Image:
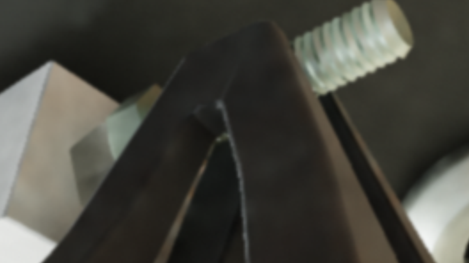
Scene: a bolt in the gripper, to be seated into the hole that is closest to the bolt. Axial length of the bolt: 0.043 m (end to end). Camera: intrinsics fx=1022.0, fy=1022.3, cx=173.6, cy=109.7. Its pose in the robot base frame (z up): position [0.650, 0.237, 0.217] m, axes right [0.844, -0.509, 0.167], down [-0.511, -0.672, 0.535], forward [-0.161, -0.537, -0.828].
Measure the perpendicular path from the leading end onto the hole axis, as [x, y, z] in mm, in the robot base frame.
[-0.2, -1.5, 1.1]

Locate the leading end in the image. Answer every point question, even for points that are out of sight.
[136, 150]

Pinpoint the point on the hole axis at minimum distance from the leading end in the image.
[141, 162]

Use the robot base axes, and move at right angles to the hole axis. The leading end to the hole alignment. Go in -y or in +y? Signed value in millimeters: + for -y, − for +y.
1

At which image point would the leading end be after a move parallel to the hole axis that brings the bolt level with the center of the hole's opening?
[109, 164]

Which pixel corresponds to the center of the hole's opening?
[114, 176]

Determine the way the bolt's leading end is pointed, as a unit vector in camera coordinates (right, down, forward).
[-0.79, 0.40, 0.47]

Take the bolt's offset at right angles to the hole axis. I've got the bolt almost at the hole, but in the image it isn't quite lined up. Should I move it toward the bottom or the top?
bottom

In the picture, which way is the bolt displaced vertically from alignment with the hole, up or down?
Up

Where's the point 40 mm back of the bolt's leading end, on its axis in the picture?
[378, 32]

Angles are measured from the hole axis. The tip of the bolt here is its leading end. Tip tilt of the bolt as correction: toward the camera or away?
As correction, the tip should be tilted 14° away from the camera.

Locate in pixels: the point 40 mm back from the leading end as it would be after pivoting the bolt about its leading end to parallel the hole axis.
[348, 45]

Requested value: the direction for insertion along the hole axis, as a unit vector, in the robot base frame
[-0.84, -0.26, -0.49]

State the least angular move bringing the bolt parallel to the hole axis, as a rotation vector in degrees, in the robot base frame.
[-1, -11, 8]

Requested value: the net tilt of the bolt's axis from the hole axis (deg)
14 degrees
